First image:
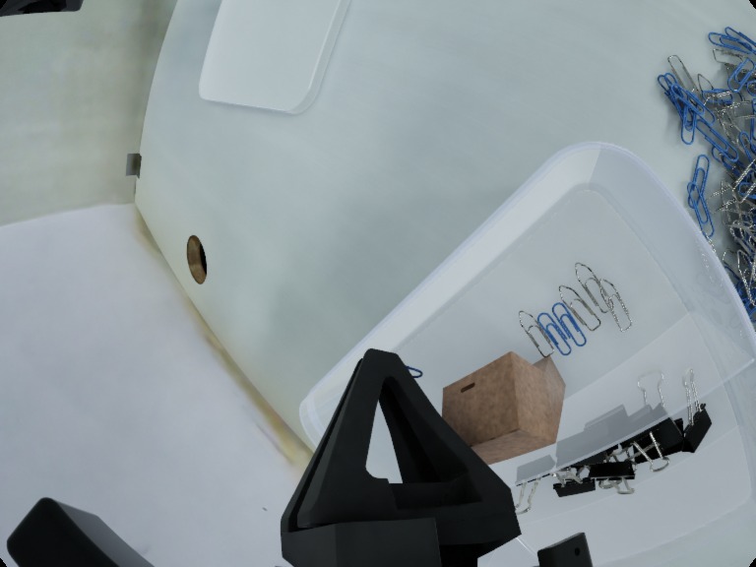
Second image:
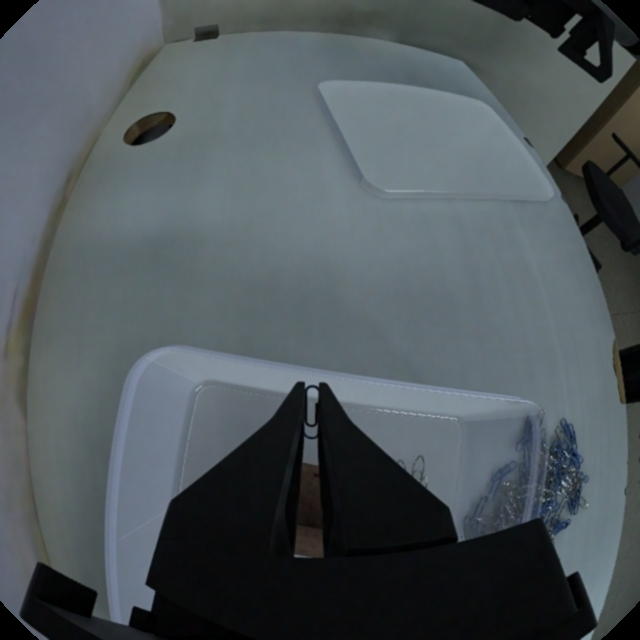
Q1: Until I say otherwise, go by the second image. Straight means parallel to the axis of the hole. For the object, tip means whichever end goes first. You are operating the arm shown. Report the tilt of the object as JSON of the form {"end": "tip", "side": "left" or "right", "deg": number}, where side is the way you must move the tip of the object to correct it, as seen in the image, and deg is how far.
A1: {"end": "tip", "side": "left", "deg": 10}
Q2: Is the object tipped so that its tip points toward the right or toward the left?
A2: Its tip points toward the right.
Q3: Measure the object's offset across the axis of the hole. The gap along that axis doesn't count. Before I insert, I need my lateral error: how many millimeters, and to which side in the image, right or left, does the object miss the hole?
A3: 9.9 mm, left
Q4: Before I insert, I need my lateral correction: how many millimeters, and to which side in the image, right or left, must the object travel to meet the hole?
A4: 9.9 mm, right
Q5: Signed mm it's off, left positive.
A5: 9.9 mm
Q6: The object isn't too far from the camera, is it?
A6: Yes, it is.
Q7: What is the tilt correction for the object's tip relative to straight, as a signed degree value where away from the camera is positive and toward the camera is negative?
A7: -3°
